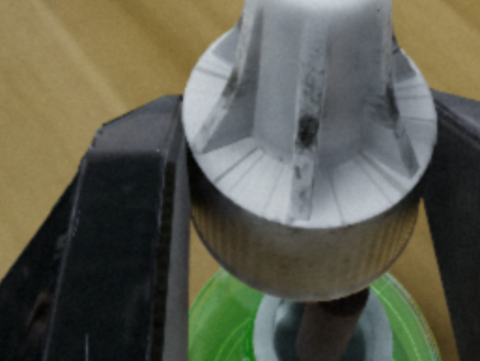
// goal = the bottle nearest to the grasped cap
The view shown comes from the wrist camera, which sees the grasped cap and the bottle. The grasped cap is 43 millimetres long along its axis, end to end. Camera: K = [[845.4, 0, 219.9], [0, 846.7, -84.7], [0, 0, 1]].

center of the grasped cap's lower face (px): x=300, y=184
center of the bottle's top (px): x=341, y=285
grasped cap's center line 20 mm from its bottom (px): x=310, y=91
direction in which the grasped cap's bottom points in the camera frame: [0.02, 0.72, 0.70]
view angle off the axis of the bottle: 17°
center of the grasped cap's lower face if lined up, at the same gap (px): x=347, y=268
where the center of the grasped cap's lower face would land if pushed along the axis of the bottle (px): x=297, y=205

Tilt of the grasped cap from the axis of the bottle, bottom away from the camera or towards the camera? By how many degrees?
6° towards

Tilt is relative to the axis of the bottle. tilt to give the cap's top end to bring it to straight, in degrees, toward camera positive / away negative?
+6°

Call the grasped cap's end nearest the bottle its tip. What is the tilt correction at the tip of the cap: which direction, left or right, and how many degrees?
Left, 3°

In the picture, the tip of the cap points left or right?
right

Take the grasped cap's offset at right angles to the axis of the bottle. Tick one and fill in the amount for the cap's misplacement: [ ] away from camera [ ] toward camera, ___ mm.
Away from camera, 8 mm

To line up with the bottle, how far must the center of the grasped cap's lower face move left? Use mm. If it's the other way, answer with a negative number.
-8
